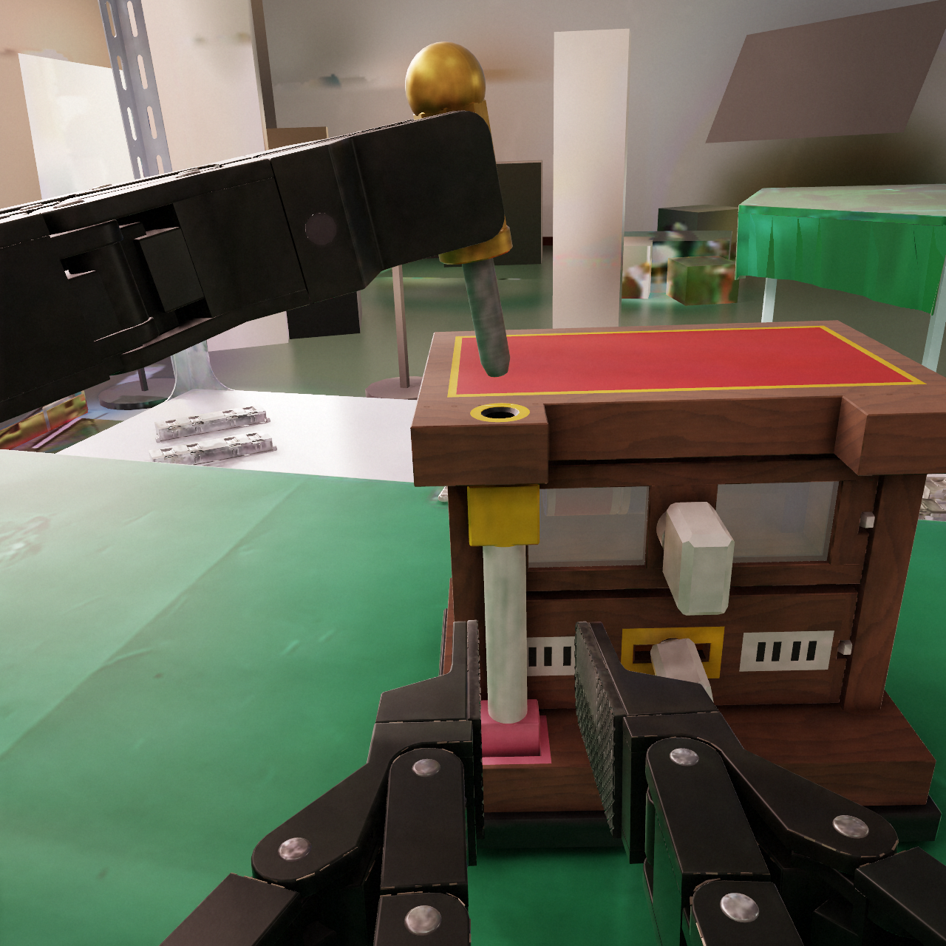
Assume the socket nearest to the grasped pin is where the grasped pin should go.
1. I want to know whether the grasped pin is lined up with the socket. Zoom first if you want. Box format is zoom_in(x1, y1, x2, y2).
zoom_in(350, 200, 620, 470)
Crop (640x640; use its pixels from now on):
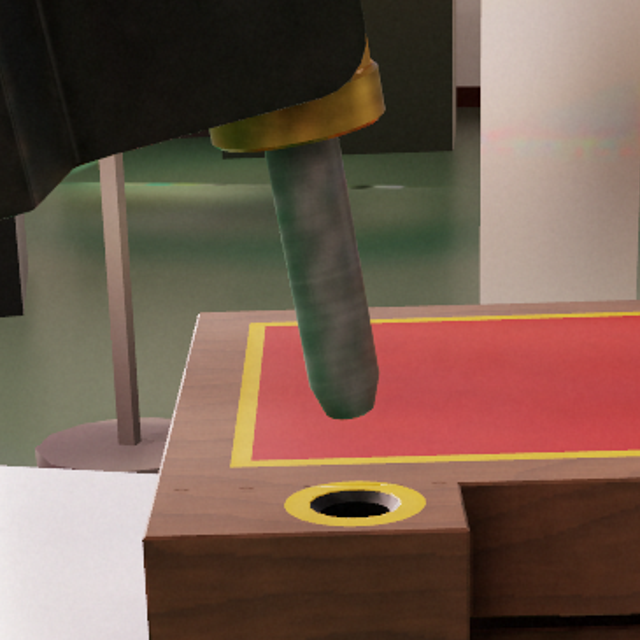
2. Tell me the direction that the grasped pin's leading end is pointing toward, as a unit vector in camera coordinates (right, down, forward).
[0.18, 0.89, 0.43]
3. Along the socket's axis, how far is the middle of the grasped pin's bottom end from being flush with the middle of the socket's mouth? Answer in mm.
12 mm
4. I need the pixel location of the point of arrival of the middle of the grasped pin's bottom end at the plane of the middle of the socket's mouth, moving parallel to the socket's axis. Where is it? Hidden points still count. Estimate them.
(353, 541)
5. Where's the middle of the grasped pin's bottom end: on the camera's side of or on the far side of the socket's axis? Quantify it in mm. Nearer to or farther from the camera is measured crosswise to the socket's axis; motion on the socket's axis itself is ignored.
10 mm to the camera's side
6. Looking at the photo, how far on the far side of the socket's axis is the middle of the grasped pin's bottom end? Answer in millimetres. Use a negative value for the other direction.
-10
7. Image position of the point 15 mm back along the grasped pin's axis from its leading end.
(318, 239)
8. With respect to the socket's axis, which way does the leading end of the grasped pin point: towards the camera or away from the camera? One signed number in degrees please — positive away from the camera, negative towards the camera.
3.2
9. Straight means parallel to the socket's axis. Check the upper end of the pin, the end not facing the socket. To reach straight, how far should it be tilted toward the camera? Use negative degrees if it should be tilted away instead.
-3.2°
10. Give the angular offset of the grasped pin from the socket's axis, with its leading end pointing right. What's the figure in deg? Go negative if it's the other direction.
8.7
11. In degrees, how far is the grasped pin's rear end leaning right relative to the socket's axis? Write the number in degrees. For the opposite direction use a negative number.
-8.7
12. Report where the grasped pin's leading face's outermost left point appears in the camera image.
(321, 417)
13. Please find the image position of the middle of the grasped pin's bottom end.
(350, 412)
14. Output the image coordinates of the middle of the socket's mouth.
(354, 503)
